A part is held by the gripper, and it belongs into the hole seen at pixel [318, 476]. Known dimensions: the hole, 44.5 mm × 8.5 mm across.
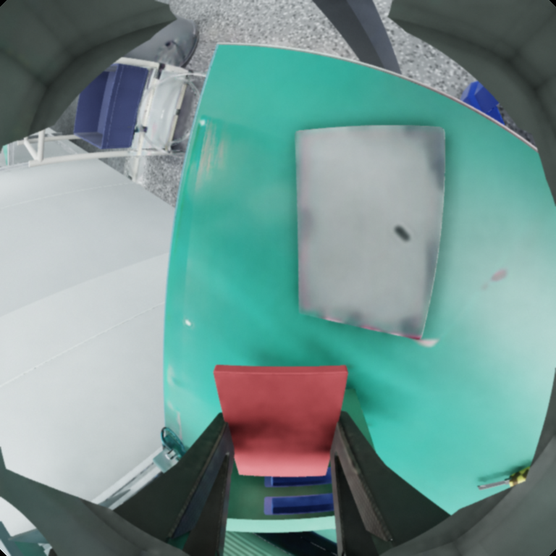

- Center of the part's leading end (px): [282, 473]
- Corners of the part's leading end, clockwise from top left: [239, 468], [325, 469], [325, 476], [238, 475]
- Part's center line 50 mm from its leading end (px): [280, 408]
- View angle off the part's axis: 26°
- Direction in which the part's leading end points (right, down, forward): [0.02, 0.93, 0.37]
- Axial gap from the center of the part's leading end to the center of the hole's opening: 5 mm
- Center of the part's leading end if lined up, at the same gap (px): [319, 471]
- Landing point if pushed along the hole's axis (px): [282, 478]
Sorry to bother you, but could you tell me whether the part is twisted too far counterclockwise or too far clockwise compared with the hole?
Clockwise
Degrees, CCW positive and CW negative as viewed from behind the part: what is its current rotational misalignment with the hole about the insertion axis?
-3°
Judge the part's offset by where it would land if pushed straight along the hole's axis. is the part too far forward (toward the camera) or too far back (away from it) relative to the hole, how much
too far forward, 2 mm
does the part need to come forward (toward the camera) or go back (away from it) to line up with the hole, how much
back, 2 mm
